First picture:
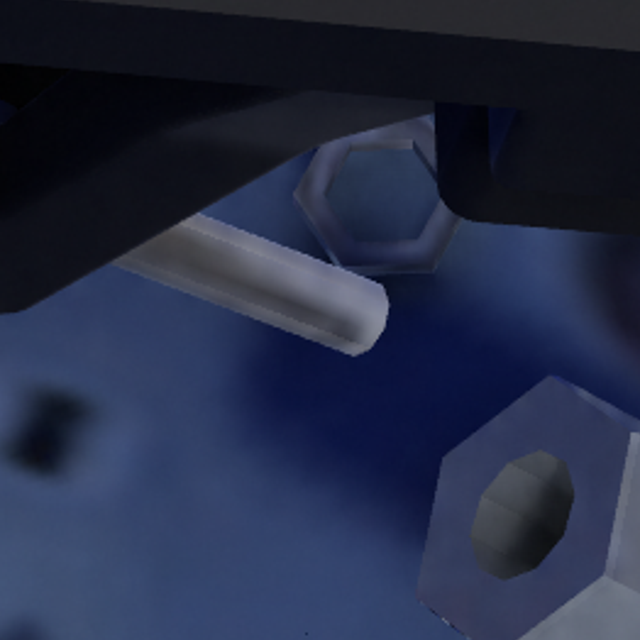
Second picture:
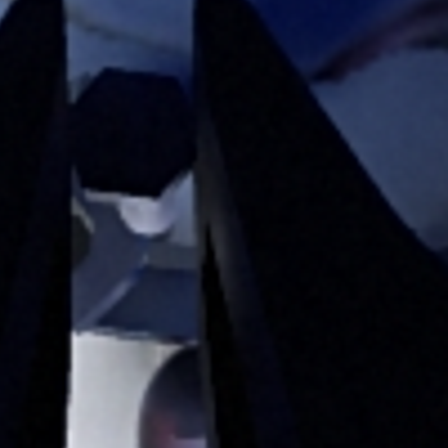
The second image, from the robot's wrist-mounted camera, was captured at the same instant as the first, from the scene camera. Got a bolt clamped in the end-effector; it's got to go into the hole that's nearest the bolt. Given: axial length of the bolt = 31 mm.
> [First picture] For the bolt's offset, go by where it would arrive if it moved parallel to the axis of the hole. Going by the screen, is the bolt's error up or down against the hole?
The error is up on the screen.
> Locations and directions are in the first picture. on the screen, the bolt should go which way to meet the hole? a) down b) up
a
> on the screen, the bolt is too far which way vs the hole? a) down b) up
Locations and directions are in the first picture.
b
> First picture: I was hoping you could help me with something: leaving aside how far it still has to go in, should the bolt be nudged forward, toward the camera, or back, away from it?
forward
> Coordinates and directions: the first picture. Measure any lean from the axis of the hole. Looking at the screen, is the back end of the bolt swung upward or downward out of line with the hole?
downward
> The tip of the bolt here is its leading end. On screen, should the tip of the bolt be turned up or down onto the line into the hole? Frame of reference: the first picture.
down
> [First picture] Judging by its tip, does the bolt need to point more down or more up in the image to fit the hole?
down
